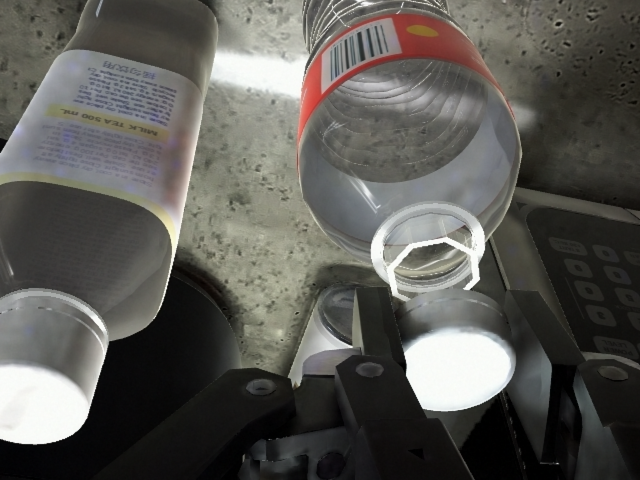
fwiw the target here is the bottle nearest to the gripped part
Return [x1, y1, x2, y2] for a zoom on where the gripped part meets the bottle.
[330, 190, 540, 400]
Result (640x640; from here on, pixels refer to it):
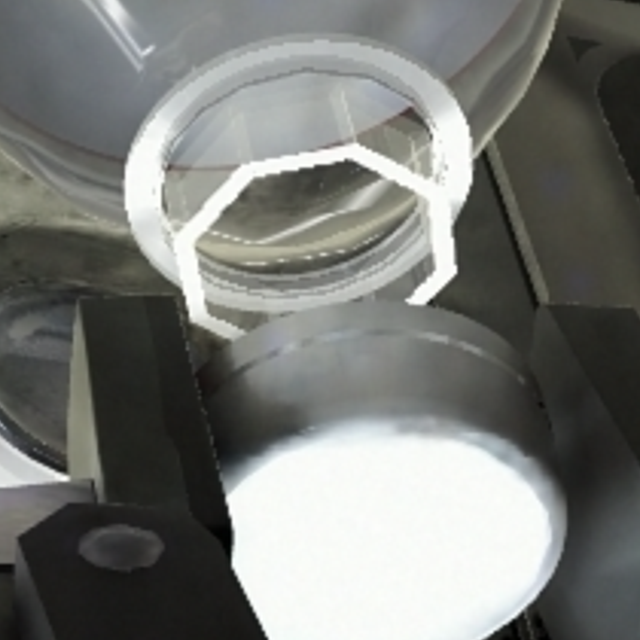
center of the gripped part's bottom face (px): x=350, y=439
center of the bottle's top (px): x=317, y=258
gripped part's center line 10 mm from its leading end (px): x=371, y=540
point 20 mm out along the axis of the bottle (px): x=360, y=438
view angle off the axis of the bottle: 42°
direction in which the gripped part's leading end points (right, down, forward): [-0.01, -0.61, 0.79]
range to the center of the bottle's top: 18.1 cm
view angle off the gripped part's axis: 46°
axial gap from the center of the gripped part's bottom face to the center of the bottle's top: 18 mm
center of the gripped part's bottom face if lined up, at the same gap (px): x=355, y=417
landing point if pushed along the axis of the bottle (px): x=313, y=279

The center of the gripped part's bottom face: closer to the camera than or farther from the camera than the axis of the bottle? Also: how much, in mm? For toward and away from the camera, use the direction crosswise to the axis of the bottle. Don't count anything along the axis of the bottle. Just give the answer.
farther, 2 mm

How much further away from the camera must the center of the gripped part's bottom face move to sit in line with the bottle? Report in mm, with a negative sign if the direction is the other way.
-2

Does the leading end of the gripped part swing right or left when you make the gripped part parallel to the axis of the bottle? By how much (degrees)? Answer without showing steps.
left, 1°
